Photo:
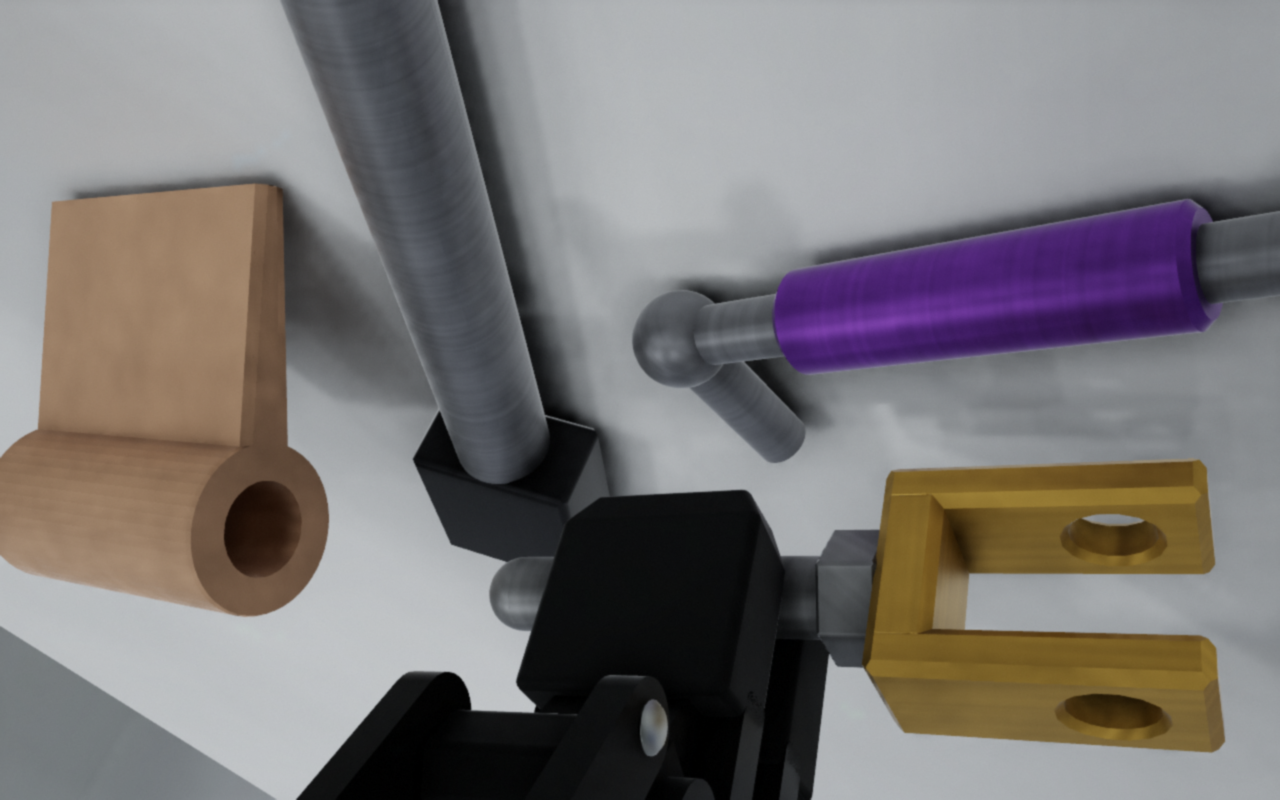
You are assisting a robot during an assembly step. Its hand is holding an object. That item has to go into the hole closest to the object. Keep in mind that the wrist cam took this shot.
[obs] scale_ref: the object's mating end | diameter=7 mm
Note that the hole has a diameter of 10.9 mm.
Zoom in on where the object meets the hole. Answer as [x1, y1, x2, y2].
[150, 220, 730, 800]
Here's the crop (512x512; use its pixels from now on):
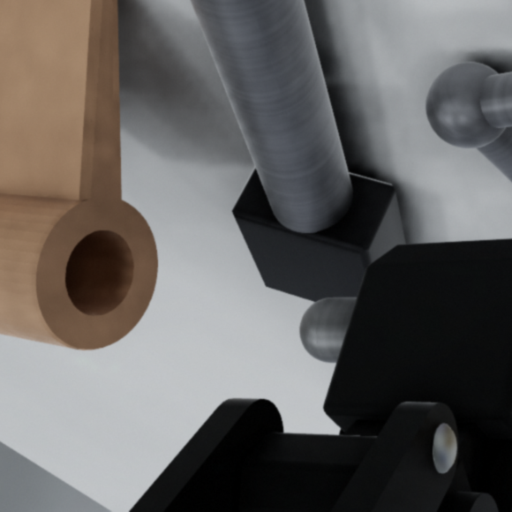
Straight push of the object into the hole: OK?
No. Tilt the object's back end 7° toward the bottom of the picture and 4° toward the viewer, pivoting on its leading end. Shift the object 3.0 mm toward the top of the picture. Then guide it straight in.
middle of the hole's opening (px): (100, 272)
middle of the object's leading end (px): (305, 329)
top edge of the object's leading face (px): (306, 303)
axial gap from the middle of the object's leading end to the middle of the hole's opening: 33.9 mm
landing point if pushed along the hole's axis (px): (95, 296)
